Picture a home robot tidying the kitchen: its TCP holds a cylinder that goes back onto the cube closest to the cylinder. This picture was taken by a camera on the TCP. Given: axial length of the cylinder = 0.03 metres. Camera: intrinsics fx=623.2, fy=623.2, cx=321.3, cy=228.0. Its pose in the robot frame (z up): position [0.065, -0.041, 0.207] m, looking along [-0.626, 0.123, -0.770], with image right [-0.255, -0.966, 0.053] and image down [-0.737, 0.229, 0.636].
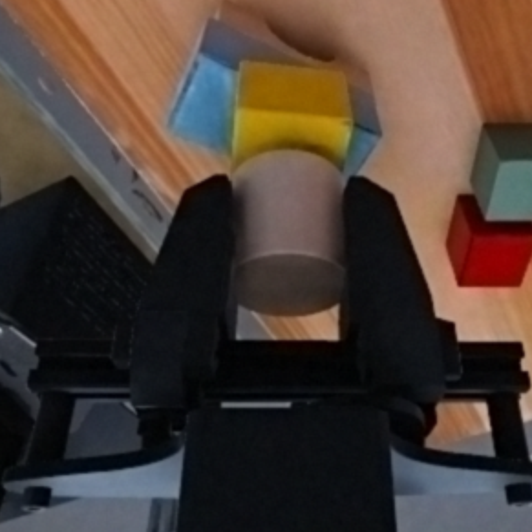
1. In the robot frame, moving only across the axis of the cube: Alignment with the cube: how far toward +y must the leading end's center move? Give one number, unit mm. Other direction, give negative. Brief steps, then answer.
Move to the right ≈ 0.4 mm, along [-0.27, -0.96, 0.00]
Move further from the camera ≈ -3.2 mm, along [-0.96, 0.27, 0.00]
y: 0.4 × -0.96 + -3.2 × 0.27 = -1.2 mm
Answer: -1.2
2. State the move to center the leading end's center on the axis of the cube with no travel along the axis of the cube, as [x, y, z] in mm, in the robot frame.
[2.9, -1.3, 0.0]
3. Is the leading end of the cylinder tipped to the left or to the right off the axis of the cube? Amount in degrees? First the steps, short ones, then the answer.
Leading end at (287, 185)
30 mm back along its center line: (286, 286)
If it were straight, that would be at (289, 265)
The difference has a component of 3.0 px to the left
At about 4.48 px/mm, that's 3.0 / 4.48 = 0.7 mm
Its back end leans asin(0.7 / 30) = 1° that way, so its leading end points to the right
Answer: 1 deg right
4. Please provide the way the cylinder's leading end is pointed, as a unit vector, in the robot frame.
[0.23, -0.09, -0.97]
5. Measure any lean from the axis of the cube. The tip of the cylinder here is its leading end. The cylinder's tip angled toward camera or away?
toward
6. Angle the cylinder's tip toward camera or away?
away
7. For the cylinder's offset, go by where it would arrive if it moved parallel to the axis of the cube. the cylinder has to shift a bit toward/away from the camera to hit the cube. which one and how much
toward, 3.2 mm
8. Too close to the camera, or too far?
Too far.
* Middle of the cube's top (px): (288, 164)
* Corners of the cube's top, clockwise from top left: (234, 109), (354, 122), (336, 211), (228, 202)
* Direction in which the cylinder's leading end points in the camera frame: [-0.02, -0.81, 0.59]
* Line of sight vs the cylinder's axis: 50 deg
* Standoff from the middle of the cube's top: 5.4 mm
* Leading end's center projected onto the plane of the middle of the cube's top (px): (287, 174)
